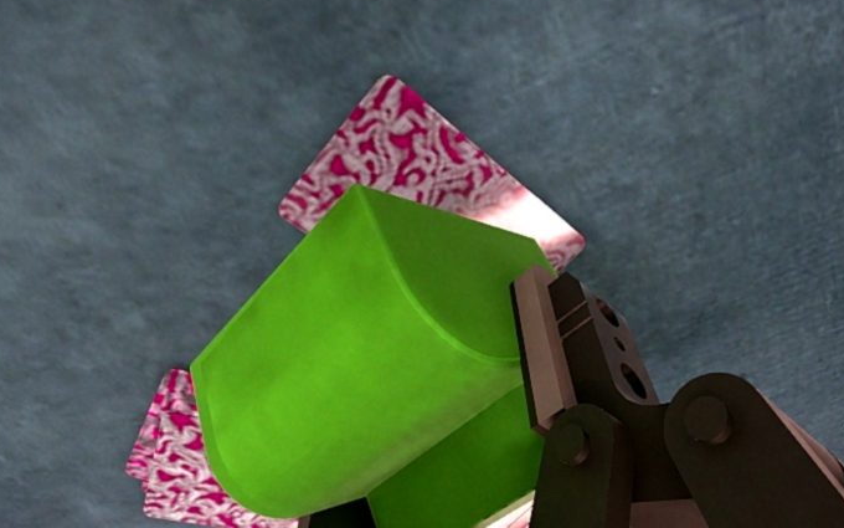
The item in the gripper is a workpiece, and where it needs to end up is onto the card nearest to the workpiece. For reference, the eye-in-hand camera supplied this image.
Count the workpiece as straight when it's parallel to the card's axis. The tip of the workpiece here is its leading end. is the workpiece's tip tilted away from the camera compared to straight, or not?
no
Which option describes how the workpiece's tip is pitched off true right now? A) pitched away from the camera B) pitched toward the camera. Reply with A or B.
B
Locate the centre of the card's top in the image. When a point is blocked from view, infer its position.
(438, 228)
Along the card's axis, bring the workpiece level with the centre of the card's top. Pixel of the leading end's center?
(388, 220)
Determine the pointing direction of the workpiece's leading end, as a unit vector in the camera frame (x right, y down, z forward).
[-0.43, -0.76, 0.49]
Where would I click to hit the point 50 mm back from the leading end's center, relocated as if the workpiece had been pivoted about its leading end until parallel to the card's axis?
(358, 462)
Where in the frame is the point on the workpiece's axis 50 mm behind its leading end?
(466, 504)
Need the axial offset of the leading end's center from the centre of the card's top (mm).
45.6 mm
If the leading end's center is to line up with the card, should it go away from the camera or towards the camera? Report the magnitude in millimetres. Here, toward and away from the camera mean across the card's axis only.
away, 2.5 mm
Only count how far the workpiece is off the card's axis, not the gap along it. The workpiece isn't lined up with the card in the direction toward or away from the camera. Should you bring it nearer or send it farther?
Farther
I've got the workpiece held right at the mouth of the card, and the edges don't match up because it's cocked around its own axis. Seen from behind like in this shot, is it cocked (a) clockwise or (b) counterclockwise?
b
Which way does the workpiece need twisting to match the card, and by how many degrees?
Clockwise, 2°
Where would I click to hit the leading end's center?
(379, 294)
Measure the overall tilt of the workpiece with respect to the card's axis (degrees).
37°
